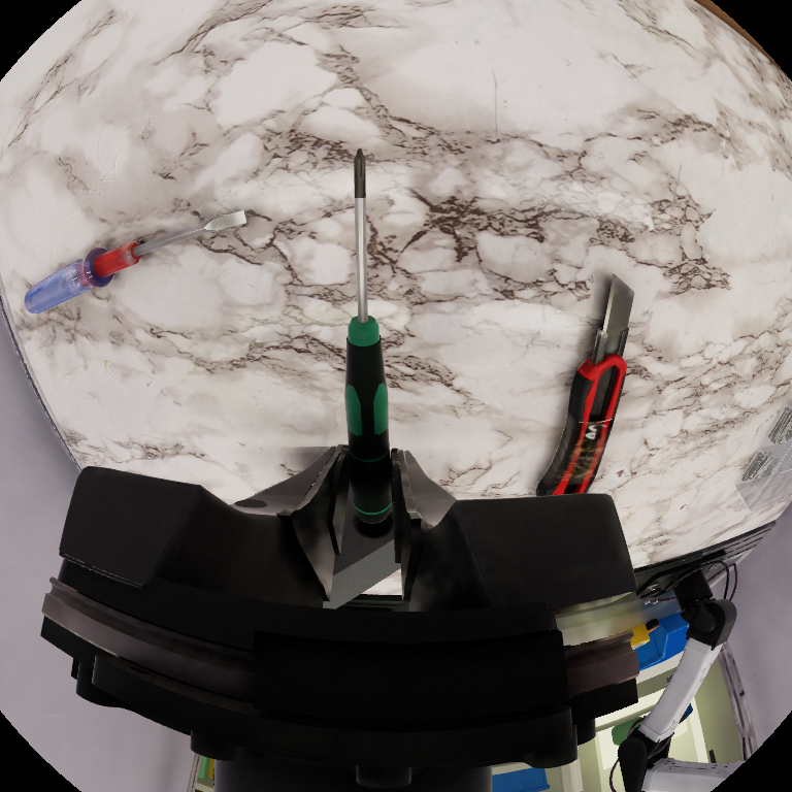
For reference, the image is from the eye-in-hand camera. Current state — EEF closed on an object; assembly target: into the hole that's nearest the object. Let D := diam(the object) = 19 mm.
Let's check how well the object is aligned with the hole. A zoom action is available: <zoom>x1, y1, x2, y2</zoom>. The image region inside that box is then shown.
<zoom>250, 360, 460, 570</zoom>
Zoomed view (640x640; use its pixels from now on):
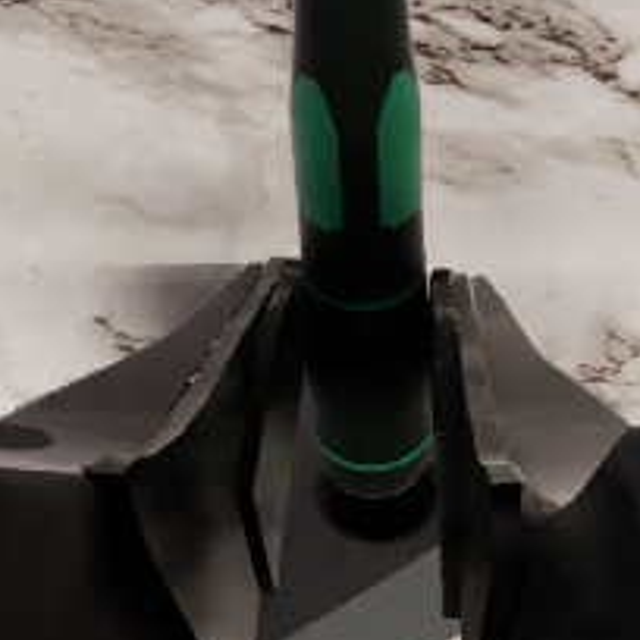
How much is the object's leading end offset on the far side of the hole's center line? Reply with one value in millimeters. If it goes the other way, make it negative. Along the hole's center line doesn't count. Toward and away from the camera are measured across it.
-1.7
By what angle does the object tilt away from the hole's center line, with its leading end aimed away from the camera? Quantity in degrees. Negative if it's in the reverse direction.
5
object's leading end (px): [375, 457]
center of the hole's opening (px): [379, 490]
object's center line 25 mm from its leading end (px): [369, 368]
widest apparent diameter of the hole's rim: 117 px
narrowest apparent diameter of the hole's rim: 94 px
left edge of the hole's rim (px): [320, 494]
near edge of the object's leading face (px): [378, 501]
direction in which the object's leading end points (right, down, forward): [-0.02, 0.77, 0.64]
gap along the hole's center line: 12.1 mm
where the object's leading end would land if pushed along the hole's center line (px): [377, 498]
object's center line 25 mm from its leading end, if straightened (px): [368, 356]
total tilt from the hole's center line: 5°
